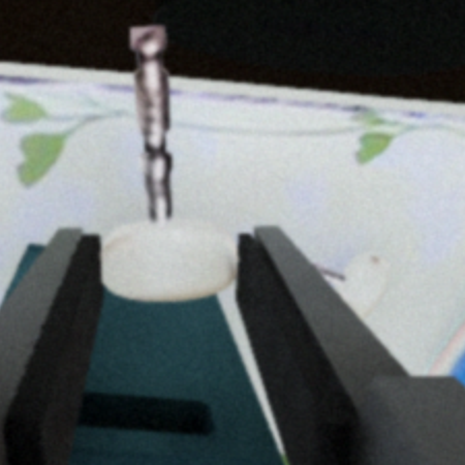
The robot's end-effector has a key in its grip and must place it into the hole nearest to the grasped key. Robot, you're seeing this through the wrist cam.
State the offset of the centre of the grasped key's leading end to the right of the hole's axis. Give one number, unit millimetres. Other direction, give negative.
+2

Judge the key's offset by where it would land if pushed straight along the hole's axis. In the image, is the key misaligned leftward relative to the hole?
No

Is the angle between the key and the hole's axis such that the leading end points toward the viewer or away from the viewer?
Away

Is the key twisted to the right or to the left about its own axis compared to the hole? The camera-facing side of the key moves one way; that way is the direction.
Left

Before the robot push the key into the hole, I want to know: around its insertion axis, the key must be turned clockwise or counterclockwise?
Counterclockwise

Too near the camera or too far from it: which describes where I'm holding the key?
Too far from it.

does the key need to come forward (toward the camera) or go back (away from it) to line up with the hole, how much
forward, 8 mm

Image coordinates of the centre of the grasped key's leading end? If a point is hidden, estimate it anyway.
[171, 295]

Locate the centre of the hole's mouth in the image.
[139, 412]

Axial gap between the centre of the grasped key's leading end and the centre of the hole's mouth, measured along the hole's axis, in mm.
19 mm

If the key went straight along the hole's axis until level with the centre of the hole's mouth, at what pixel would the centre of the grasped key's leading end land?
[155, 384]
